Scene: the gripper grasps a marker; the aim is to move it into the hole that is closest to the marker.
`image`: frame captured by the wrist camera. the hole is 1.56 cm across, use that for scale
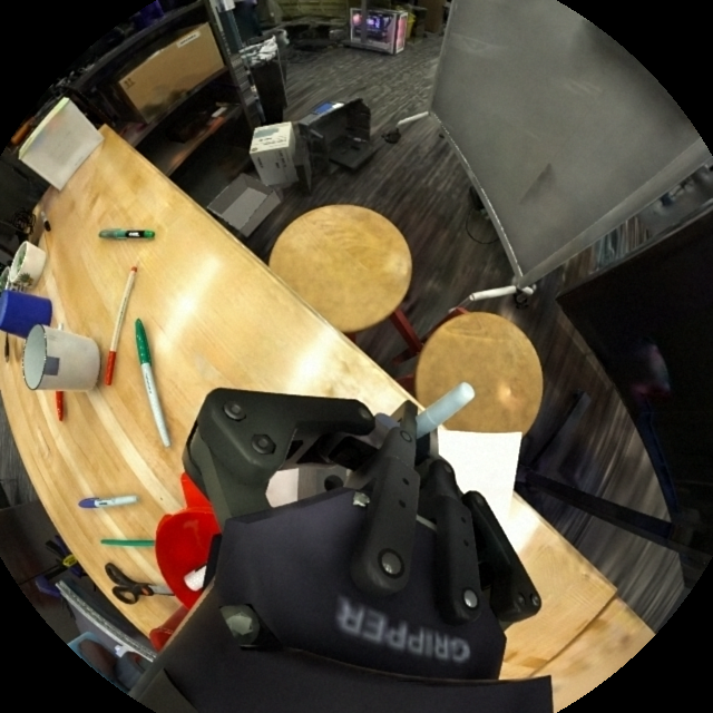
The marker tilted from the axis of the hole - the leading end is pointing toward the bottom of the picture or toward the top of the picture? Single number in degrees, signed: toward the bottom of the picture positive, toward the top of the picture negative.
+2
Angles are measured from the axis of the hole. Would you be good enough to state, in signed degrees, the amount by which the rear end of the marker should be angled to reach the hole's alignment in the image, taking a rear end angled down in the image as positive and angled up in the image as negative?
+2°
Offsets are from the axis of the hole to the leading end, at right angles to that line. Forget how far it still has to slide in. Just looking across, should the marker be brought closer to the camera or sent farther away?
closer
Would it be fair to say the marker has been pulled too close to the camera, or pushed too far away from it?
pushed
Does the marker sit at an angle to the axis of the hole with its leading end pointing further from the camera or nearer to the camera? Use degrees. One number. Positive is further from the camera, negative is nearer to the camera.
-1
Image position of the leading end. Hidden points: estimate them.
(347, 475)
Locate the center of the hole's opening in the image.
(334, 485)
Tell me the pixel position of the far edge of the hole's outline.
(342, 480)
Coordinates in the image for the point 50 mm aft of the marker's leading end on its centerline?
(390, 447)
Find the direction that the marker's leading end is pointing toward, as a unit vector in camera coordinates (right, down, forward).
[-0.48, 0.61, 0.63]
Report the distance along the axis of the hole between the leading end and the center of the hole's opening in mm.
19 mm
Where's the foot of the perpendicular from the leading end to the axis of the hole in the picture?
(346, 479)
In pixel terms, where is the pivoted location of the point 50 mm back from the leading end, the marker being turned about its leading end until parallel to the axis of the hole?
(391, 450)
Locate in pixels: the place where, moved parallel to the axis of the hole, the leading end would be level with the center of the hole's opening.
(335, 481)
